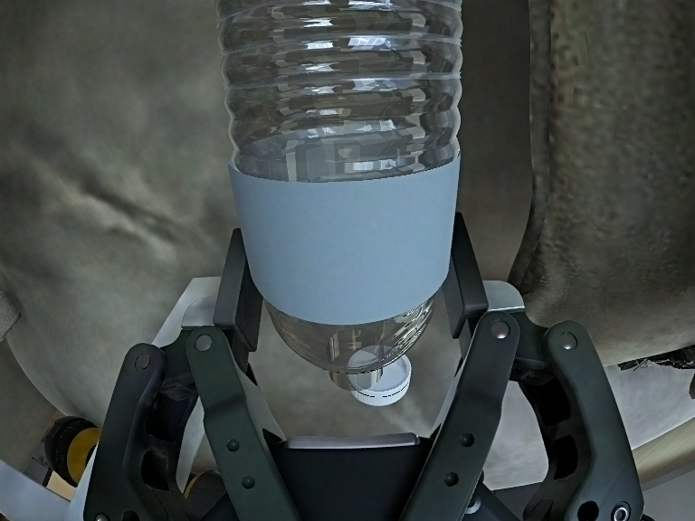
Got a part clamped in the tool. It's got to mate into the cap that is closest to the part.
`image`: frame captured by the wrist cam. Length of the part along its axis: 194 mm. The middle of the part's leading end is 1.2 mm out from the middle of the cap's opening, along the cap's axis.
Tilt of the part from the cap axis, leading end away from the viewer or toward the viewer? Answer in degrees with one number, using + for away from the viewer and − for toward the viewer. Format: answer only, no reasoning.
0

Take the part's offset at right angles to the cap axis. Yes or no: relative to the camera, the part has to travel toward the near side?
No

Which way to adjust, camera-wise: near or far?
Far.

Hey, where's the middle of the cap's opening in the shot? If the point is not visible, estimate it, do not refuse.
(378, 367)

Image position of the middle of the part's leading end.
(355, 369)

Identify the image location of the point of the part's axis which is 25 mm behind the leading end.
(353, 327)

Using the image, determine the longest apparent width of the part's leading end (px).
54

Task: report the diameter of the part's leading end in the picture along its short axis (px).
41

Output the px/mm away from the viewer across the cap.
1.7

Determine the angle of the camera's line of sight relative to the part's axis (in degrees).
40

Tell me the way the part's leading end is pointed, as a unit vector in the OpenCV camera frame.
[0.05, 0.85, 0.53]

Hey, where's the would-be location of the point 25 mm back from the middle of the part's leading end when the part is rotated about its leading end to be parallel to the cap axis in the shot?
(353, 327)

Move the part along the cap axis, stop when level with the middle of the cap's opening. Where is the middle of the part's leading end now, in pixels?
(355, 371)
